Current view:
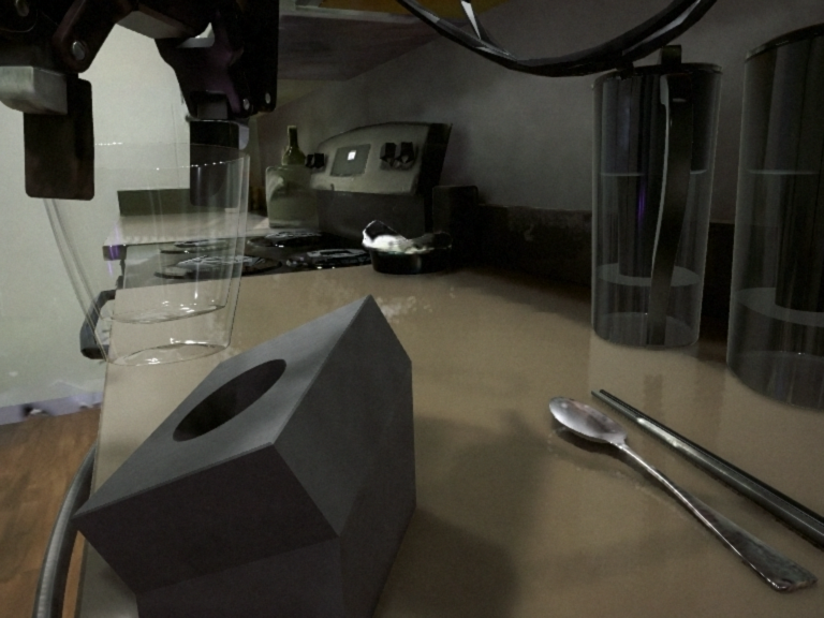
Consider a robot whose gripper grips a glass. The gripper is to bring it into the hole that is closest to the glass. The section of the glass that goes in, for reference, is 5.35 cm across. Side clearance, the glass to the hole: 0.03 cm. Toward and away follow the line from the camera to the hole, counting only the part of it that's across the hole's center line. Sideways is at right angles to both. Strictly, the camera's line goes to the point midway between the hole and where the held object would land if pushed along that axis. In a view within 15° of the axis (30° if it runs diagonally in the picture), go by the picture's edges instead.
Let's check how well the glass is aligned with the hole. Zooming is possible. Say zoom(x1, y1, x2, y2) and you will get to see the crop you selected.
zoom(0, 70, 490, 560)
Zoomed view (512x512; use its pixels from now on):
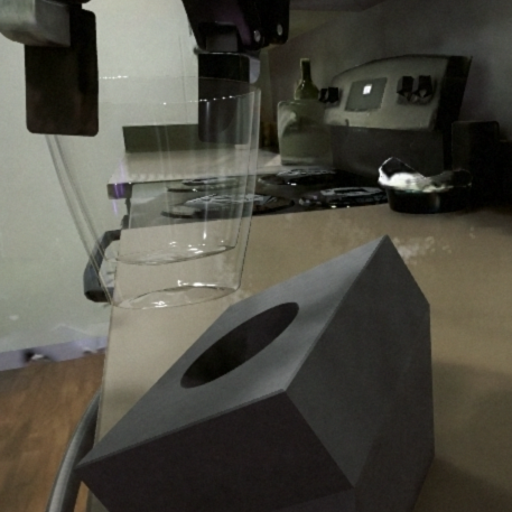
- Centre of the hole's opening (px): (240, 342)
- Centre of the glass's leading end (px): (177, 297)
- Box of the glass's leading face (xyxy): [110, 285, 238, 312]
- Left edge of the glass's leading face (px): (109, 306)
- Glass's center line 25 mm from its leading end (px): (169, 232)
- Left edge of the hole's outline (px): (180, 385)
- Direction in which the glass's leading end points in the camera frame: [0.05, 0.99, 0.15]
